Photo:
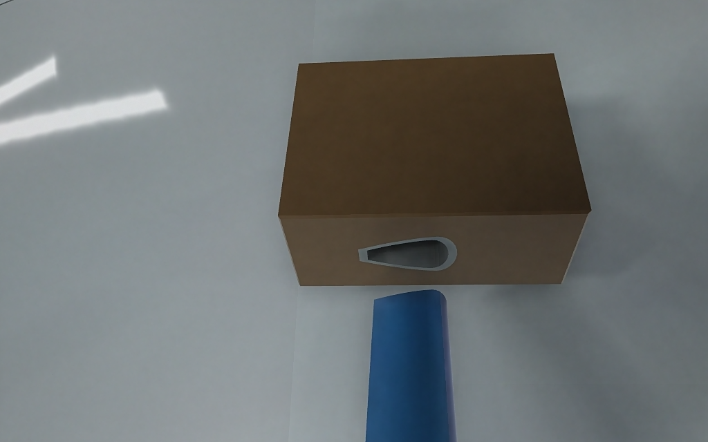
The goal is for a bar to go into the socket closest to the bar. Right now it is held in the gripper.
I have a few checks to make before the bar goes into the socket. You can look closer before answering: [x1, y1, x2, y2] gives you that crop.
[240, 132, 550, 442]
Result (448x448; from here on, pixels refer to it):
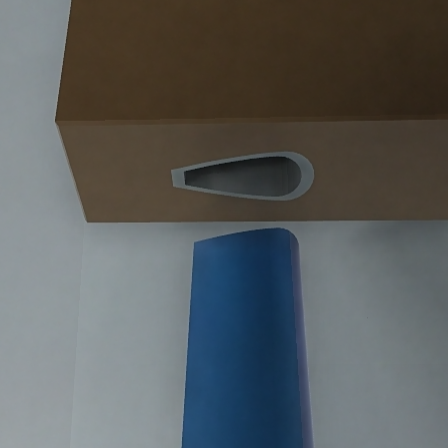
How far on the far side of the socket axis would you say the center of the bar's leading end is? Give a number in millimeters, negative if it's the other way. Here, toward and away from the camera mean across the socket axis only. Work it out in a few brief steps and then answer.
Leading end at (246, 249), socket at (242, 177)
Gap along the axis ≈ 9.7 mm
Pushed straight in, it lands at (245, 184)
Its miss has a component of 6.7 px away from the camera
Scale that way ≈ 4.12 px/mm
Offset = 6.7 / 4.12 = 1.6 mm
Final answer: 1.6
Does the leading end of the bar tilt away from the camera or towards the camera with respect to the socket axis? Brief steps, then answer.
If it were straight, the bar would be seen about 62° from end-on
It's seen about 45° from end-on
Its tail end leans 62 - 45 = 17° towards the camera, so its leading end points away from the camera
Final answer: Away
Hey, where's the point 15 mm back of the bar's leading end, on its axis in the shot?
(247, 345)
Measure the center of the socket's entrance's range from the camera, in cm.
11.4 cm
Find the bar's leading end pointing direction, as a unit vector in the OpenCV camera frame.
[0.07, -0.60, 0.80]
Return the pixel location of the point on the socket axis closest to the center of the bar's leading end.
(243, 243)
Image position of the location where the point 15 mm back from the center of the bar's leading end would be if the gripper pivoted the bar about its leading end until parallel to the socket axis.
(248, 366)
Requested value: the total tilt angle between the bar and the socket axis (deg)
17
